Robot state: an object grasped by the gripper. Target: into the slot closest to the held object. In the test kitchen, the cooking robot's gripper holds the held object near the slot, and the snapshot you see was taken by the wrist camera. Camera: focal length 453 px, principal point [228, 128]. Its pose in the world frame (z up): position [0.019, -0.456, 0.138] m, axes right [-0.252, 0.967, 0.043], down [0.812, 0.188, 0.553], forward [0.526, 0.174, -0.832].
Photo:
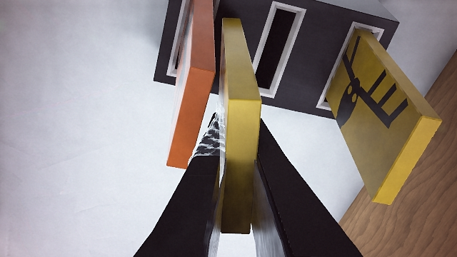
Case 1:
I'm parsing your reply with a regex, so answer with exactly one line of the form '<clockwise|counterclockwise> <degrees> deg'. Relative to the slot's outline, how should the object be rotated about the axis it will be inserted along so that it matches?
clockwise 11 deg

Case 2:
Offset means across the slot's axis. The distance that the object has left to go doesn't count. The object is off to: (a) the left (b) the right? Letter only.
a

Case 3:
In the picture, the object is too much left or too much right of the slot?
Too much left

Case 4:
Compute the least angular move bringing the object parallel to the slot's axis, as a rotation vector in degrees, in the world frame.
[-3, 9, 0]

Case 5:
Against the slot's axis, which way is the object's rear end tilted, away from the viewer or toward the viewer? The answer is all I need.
toward

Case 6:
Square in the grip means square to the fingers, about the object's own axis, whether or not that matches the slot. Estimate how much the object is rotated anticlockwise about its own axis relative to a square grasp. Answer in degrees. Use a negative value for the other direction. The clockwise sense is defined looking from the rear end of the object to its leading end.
-1

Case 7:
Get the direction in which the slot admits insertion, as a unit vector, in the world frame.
[0.00, 0.00, -1.00]

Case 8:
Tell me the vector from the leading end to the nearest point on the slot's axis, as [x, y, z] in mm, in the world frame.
[-5.5, 17.9, 0.0]

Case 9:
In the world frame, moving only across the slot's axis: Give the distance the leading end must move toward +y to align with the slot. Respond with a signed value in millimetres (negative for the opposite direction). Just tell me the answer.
+17.9

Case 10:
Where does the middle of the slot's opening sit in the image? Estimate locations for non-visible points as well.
[273, 52]

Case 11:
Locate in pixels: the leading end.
[229, 60]

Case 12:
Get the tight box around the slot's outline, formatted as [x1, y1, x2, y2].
[248, 6, 300, 93]

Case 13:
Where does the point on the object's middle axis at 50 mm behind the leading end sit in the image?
[233, 104]

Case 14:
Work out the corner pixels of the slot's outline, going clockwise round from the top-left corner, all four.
[275, 6], [300, 12], [271, 93], [248, 89]

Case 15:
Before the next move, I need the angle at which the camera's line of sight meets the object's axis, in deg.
15°

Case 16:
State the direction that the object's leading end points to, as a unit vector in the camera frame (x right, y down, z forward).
[-0.03, -0.41, 0.91]

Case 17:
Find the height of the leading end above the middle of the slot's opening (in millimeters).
4.8 mm

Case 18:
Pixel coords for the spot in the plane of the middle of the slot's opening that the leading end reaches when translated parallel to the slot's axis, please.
[228, 55]

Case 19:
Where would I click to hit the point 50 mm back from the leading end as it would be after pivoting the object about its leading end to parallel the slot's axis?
[235, 128]

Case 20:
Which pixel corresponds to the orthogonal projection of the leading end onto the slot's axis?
[274, 57]
